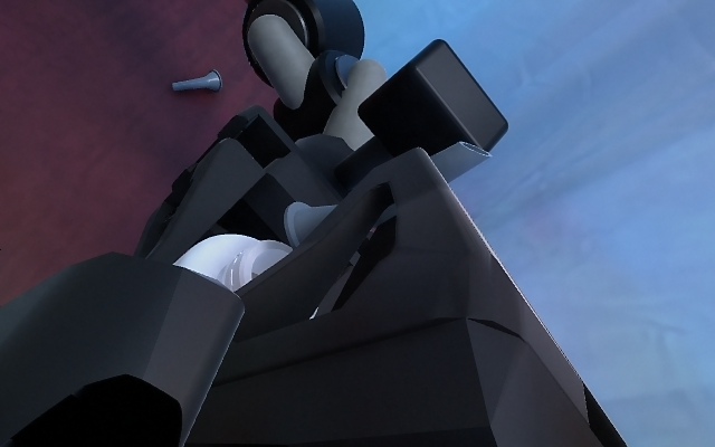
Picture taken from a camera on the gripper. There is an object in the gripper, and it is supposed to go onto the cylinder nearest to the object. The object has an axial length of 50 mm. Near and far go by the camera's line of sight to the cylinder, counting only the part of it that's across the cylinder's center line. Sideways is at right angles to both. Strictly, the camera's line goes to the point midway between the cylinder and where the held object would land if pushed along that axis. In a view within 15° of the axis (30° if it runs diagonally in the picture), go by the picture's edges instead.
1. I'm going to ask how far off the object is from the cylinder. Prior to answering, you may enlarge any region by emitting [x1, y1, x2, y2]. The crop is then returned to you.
[200, 57, 590, 447]
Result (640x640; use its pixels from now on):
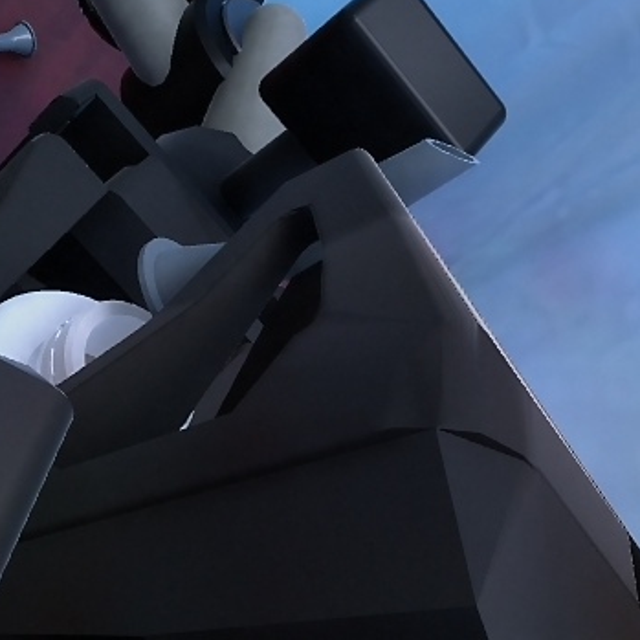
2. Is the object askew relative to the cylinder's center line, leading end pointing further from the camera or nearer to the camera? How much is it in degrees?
nearer, 15°
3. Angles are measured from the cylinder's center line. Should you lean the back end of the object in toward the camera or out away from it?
toward
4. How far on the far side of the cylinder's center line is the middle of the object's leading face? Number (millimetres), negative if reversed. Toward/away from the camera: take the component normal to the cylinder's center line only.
8
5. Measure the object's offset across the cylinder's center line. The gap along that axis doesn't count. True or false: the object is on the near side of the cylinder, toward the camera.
False
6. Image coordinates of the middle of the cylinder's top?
(137, 369)
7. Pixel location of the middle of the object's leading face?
(185, 303)
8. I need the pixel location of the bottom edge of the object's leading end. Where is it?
(220, 365)
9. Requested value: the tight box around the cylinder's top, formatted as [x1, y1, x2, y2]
[67, 298, 199, 447]
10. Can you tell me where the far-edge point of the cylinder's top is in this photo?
(181, 338)
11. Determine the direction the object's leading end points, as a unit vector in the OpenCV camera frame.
[-0.81, 0.46, 0.36]
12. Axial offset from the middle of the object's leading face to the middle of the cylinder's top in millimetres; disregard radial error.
8 mm
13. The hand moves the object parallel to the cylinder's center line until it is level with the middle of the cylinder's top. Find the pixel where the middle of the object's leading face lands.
(153, 325)
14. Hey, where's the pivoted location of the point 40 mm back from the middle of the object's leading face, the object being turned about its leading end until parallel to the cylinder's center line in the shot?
(375, 170)
